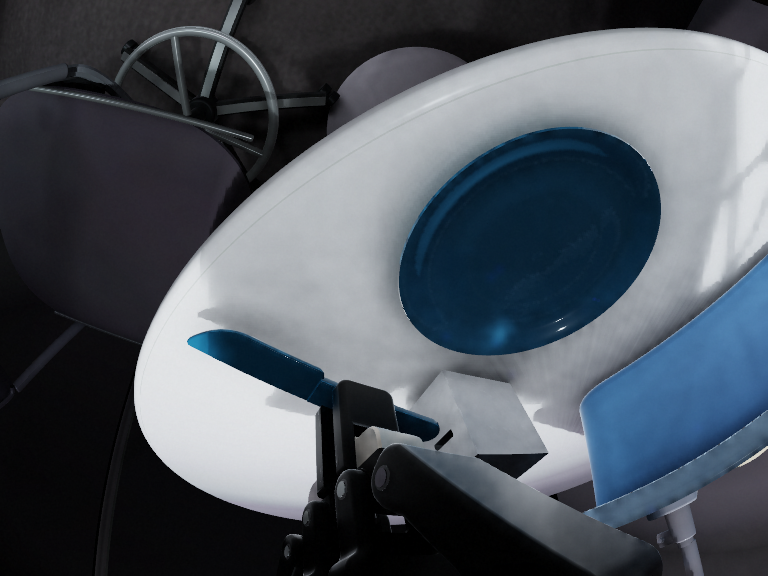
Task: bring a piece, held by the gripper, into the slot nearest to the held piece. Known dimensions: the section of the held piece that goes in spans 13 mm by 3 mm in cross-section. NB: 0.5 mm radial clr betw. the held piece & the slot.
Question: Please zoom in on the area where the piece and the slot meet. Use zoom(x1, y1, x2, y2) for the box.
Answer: zoom(350, 380, 470, 500)
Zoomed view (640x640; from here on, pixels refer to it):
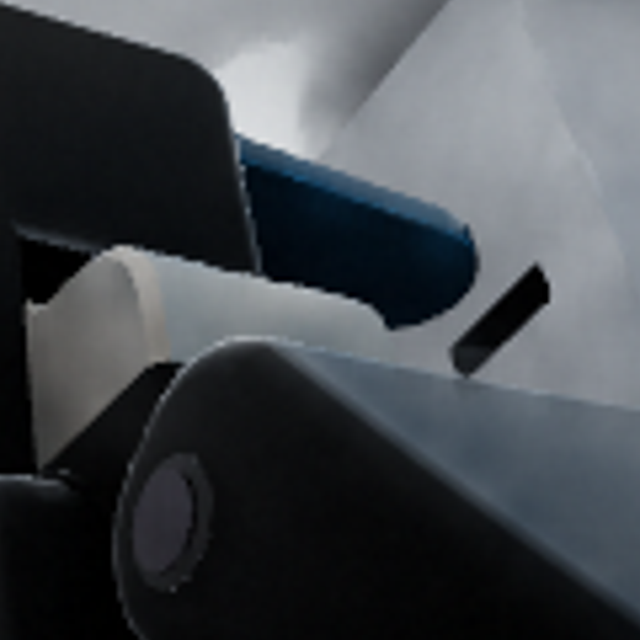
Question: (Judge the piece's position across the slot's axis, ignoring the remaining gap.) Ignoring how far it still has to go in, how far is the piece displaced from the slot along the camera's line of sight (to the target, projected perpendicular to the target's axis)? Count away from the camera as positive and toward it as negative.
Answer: -7 mm
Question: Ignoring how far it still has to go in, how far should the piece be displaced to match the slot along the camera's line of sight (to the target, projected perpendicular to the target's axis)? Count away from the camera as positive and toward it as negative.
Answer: +7 mm
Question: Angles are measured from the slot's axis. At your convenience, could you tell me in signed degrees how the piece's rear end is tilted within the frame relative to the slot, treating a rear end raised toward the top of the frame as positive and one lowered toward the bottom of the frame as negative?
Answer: +11°
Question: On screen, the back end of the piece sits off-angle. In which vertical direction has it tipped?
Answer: Up
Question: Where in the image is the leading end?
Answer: (460, 289)
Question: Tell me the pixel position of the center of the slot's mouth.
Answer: (499, 324)
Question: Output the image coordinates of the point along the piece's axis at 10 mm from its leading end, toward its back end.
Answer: (357, 255)
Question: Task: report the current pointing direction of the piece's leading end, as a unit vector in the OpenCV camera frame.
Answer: [0.85, 0.45, 0.28]
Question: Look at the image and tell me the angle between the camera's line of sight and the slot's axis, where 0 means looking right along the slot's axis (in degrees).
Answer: 51
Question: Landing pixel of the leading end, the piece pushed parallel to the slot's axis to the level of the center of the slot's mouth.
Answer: (555, 297)
